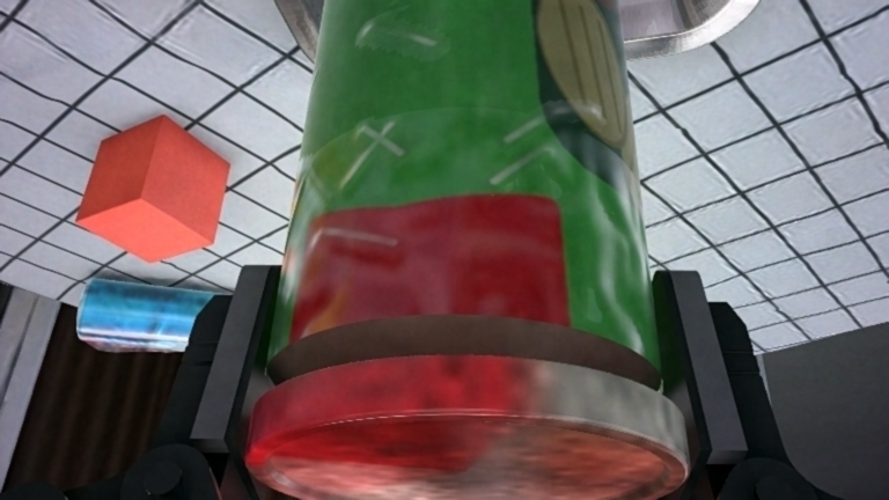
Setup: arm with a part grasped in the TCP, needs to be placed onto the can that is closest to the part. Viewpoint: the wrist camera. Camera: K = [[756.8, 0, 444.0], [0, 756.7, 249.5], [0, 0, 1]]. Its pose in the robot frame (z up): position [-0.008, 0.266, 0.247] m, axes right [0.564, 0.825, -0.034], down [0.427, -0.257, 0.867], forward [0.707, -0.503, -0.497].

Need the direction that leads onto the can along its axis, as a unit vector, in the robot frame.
[0.00, 0.00, -1.00]

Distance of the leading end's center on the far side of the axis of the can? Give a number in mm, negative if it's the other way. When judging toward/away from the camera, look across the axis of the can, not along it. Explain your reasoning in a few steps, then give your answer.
Leading end at (465, 433), can at (462, 388)
Gap along the axis ≈ 8.8 mm
Pushed straight on, it lands at (466, 381)
Its miss has a component of 7.0 px towards the camera
Scale that way ≈ 2.01 px/mm
Offset = 7.0 / 2.01 = 3.5 mm
So: -3.5

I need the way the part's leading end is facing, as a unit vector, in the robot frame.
[-0.01, 0.00, -1.00]

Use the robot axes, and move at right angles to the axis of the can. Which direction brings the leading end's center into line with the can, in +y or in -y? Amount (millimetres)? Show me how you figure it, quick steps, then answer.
Move right ≈ -0.8 mm, along [0.55, 0.83, 0.00]
Move away from the camera ≈ 3.5 mm, along [0.83, -0.55, 0.00]
y: -0.8 × 0.83 + 3.5 × -0.55 = -2.6 mm
So: 2.6 mm -y

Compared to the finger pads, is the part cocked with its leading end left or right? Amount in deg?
0 deg

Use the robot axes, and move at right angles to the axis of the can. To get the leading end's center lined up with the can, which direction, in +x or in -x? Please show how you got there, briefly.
Move right ≈ -0.8 mm, along [0.55, 0.83, 0.00]
Move away from the camera ≈ 3.5 mm, along [0.83, -0.55, 0.00]
x: -0.8 × 0.55 + 3.5 × 0.83 = 2.5 mm
So: +x

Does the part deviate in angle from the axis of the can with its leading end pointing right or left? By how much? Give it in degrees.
0 deg

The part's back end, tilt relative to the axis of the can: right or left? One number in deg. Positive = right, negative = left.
0

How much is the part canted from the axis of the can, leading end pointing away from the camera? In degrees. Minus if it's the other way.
0

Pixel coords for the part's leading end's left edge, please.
(257, 428)

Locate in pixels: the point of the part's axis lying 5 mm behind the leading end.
(465, 464)

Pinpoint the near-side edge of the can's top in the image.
(463, 304)

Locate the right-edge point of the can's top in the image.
(658, 394)

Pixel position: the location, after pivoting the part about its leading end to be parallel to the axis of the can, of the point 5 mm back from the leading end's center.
(465, 464)

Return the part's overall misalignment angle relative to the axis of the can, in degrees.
0
